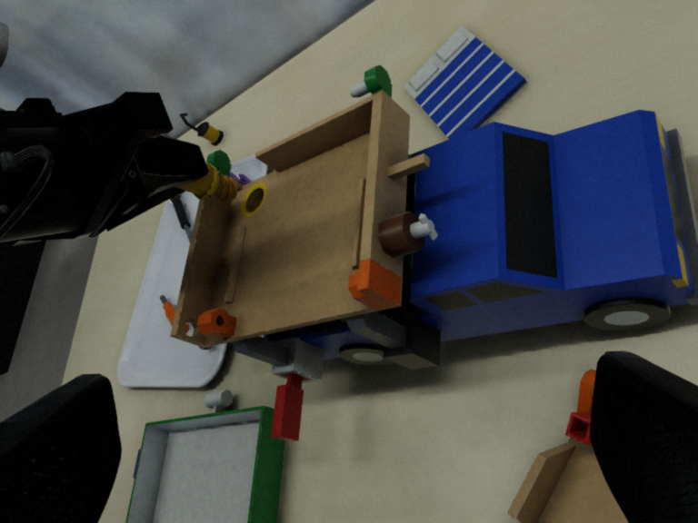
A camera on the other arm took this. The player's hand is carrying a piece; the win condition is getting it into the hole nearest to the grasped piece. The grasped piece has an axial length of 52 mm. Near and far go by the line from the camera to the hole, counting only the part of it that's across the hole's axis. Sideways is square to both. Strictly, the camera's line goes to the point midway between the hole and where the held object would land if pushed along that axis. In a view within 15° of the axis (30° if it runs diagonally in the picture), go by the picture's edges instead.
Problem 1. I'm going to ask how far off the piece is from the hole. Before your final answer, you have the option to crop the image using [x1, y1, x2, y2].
[190, 150, 290, 250]
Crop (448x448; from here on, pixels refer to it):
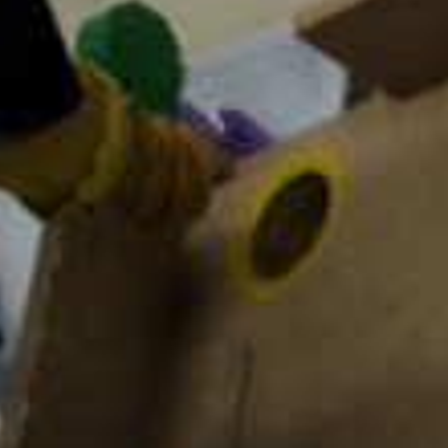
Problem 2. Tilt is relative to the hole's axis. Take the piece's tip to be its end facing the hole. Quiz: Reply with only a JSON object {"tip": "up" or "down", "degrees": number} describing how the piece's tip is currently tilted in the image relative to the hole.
{"tip": "up", "degrees": 8}
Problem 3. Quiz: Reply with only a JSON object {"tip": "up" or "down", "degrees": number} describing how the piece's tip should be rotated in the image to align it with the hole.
{"tip": "down", "degrees": 8}
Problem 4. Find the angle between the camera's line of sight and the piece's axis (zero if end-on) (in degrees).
58°
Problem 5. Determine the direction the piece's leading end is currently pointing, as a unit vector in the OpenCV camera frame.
[0.68, 0.22, 0.70]
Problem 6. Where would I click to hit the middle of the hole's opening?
(285,223)
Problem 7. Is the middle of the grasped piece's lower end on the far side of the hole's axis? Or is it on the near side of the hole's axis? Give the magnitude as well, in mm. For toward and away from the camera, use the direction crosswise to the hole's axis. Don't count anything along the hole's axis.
Far side, 1.2 mm
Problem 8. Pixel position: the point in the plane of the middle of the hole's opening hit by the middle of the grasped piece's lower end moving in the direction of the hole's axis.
(273,236)
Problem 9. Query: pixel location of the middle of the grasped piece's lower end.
(188,187)
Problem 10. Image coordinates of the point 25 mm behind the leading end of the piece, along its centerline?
(54,137)
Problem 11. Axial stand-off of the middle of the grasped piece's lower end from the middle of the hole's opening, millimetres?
17.8 mm
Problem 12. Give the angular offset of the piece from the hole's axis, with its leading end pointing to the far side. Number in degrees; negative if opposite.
3
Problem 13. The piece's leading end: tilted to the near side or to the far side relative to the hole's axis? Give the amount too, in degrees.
Far side, 3°
